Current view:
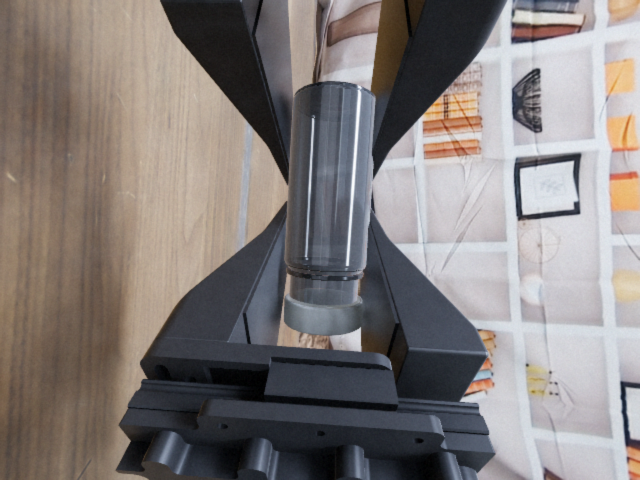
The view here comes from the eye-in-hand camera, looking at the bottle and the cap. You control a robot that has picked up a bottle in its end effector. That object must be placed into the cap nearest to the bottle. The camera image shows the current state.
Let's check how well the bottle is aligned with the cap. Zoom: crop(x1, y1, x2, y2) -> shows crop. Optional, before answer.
crop(160, 60, 480, 380)
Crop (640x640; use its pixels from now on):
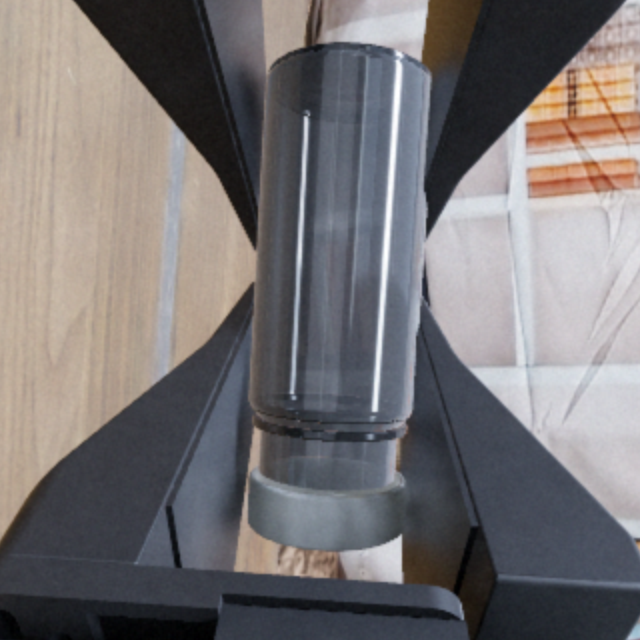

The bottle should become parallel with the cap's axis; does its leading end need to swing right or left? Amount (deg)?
Right, 1 degree
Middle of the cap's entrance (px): (327, 474)
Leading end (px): (326, 471)
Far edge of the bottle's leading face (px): (327, 456)
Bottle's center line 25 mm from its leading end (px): (333, 360)
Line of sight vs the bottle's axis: 76 degrees
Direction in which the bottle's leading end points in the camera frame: [-0.06, 1.00, 0.05]
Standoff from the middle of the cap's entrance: 1 mm
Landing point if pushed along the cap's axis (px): (326, 476)
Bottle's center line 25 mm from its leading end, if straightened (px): (331, 360)
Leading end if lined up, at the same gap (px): (328, 469)
